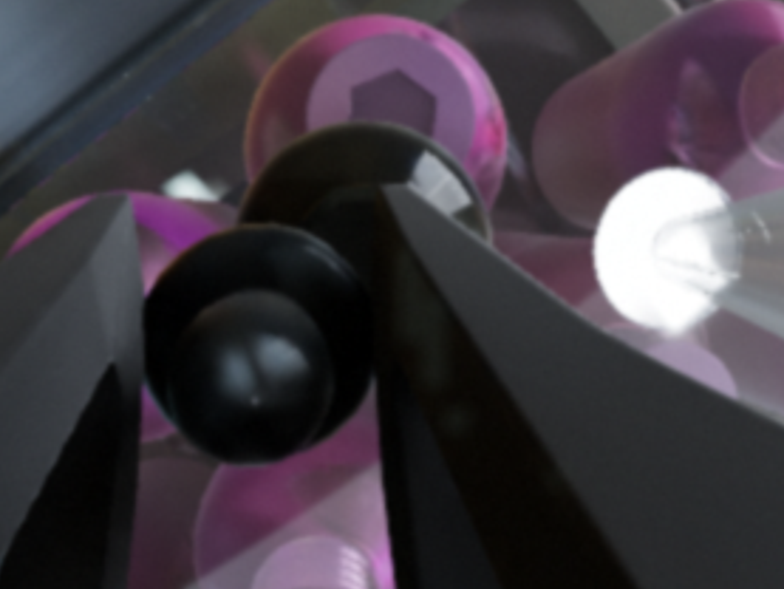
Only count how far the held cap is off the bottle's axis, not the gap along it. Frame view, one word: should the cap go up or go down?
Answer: up

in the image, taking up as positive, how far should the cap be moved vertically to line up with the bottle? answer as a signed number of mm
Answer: +6.6 mm

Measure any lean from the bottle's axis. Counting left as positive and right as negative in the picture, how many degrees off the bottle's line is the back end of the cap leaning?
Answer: -4°

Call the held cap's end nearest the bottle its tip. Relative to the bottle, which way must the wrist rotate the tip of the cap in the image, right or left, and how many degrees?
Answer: Right, 4 degrees

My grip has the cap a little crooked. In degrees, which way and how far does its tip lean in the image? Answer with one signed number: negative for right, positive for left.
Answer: 4°

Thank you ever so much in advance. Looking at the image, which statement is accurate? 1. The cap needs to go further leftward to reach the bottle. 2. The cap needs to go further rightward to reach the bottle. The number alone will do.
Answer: 2
